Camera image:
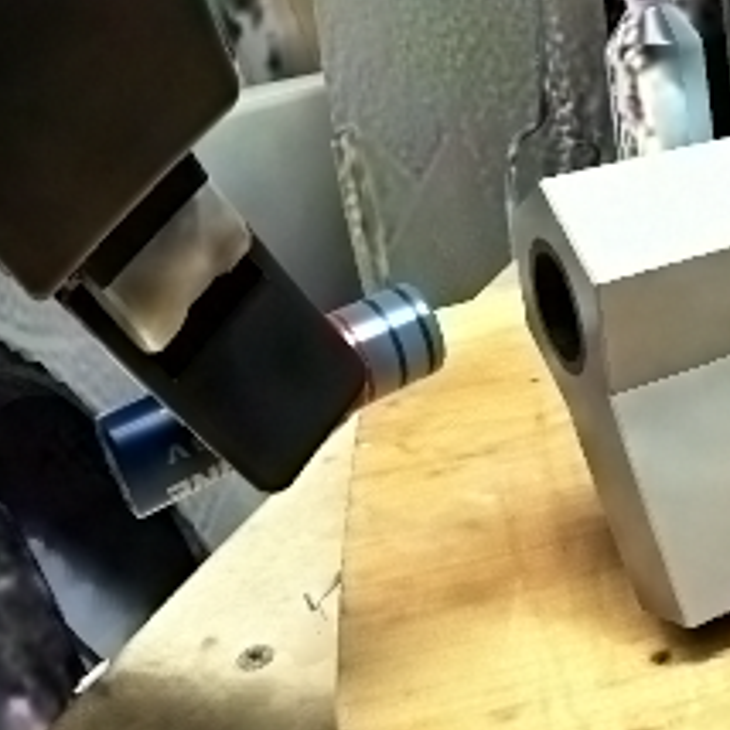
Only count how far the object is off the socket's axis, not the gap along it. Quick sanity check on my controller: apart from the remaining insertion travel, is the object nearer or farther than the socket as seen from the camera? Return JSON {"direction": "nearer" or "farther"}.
{"direction": "farther"}
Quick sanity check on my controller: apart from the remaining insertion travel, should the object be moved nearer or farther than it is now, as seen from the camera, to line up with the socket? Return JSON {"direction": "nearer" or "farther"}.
{"direction": "nearer"}
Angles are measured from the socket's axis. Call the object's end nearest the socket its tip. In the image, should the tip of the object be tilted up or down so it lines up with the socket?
down
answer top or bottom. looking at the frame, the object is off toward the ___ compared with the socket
top
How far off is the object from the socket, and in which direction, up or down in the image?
3 mm up
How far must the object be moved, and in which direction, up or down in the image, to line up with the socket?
3 mm down
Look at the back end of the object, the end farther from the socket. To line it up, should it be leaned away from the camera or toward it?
Away
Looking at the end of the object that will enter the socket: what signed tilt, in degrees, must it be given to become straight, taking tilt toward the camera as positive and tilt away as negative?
16°
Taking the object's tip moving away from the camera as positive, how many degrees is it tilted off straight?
16°
